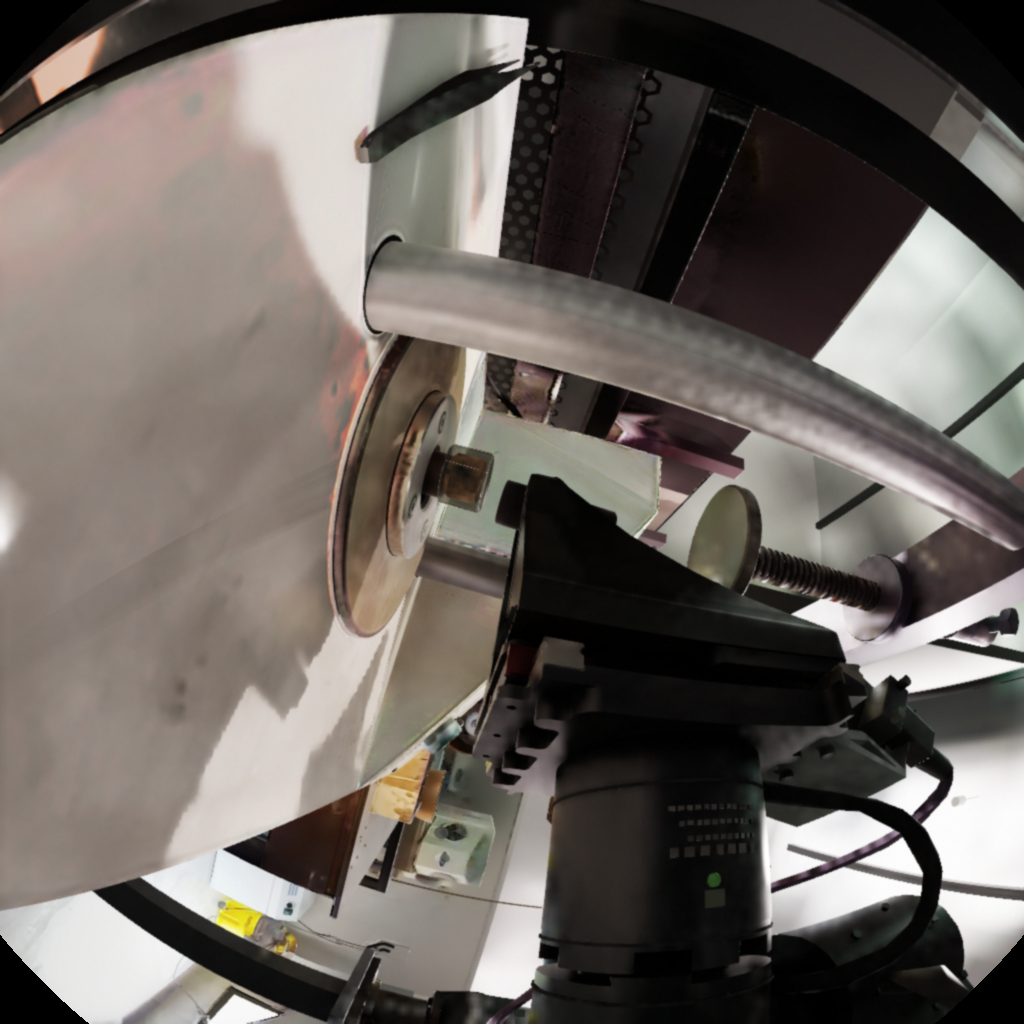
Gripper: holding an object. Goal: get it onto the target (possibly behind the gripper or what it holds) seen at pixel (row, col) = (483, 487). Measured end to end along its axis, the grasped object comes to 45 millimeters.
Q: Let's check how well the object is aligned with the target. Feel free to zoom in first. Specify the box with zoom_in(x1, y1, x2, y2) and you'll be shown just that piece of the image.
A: zoom_in(420, 410, 580, 570)
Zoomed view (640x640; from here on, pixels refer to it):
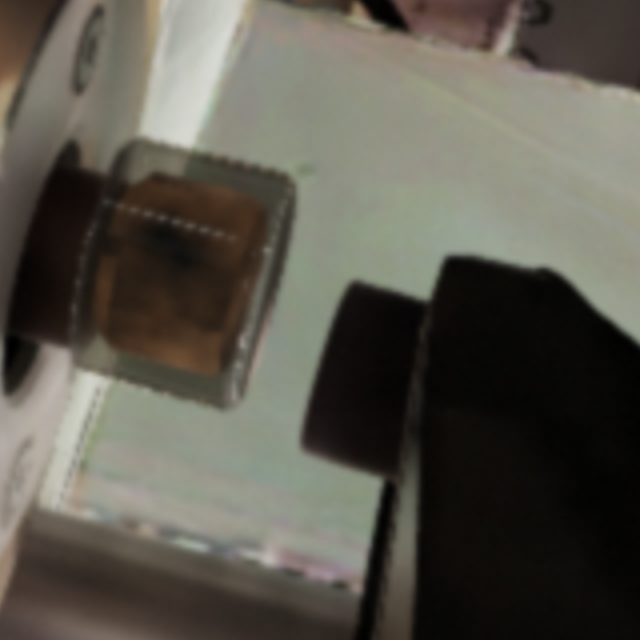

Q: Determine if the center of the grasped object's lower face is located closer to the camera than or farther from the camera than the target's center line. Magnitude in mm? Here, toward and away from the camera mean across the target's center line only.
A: Hard to tell from this view: probably between 19.0 mm closer and 1.0 mm farther. A closer look or another angle would help.

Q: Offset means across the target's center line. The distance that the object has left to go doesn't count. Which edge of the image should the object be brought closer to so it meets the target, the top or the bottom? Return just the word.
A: top

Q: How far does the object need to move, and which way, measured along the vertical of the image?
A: 5.4 mm toward the top
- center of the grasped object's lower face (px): [323, 365]
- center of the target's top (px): [268, 295]
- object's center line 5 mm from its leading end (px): [372, 380]
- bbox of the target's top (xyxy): [235, 178, 300, 412]
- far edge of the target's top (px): [277, 299]
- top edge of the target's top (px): [299, 178]
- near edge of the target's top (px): [258, 290]
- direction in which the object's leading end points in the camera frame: [-0.96, -0.29, 0.04]
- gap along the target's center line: 7.3 mm
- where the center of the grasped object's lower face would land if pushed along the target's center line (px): [252, 347]
